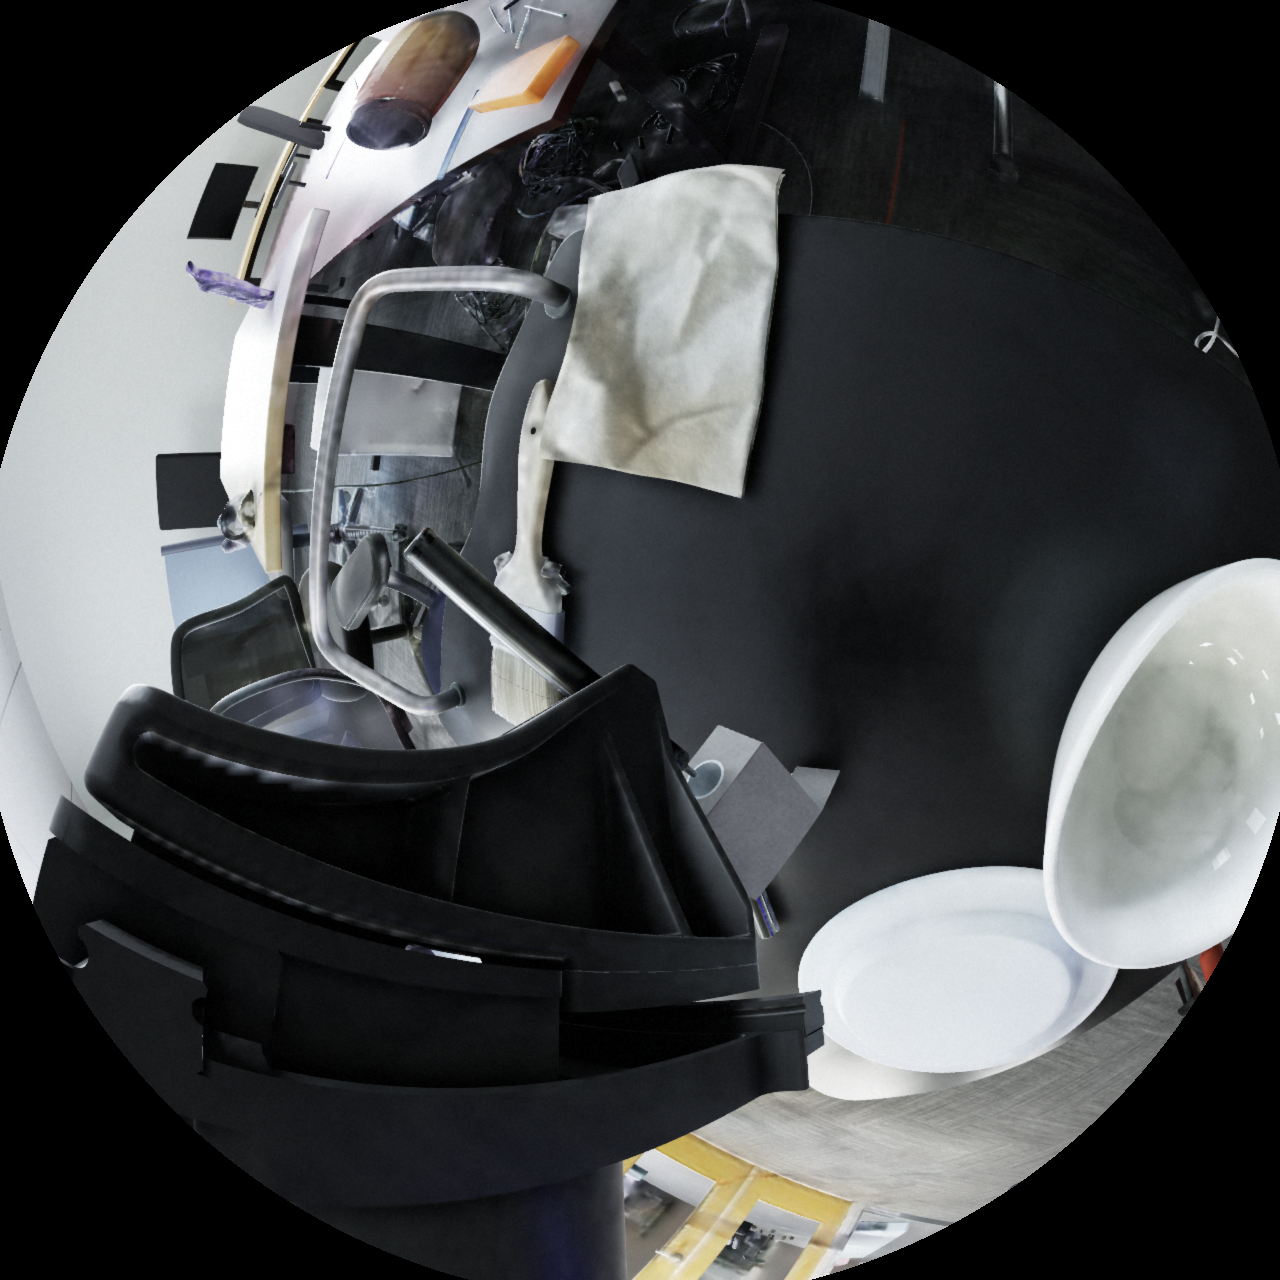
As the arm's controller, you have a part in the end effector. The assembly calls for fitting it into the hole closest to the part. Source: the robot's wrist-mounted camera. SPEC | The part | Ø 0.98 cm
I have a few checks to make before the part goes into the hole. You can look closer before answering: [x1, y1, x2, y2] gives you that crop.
[640, 730, 740, 830]
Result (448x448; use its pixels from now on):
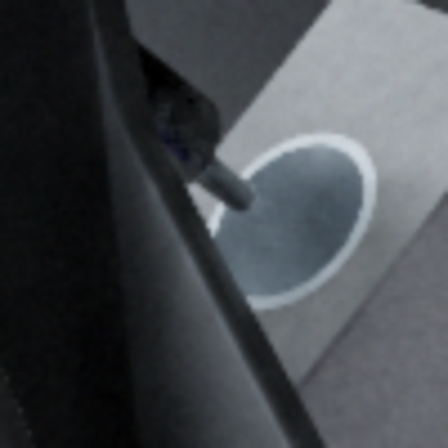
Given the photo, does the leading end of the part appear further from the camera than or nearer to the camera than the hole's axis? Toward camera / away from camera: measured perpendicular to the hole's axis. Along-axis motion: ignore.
Further
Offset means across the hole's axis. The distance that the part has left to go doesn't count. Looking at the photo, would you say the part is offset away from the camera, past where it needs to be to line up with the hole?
Yes
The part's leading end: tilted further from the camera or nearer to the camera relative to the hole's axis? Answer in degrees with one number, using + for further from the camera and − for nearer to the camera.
4
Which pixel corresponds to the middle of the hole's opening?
[287, 220]
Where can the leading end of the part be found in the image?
[249, 203]
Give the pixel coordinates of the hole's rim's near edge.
[332, 260]
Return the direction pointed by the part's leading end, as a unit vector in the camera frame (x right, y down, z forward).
[0.63, 0.61, 0.47]
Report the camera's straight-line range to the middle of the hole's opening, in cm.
14.5 cm
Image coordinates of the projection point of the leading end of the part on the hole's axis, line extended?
[285, 218]
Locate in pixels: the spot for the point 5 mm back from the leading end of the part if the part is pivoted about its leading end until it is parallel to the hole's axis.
[209, 167]
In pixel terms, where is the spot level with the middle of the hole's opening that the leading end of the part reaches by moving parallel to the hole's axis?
[251, 205]
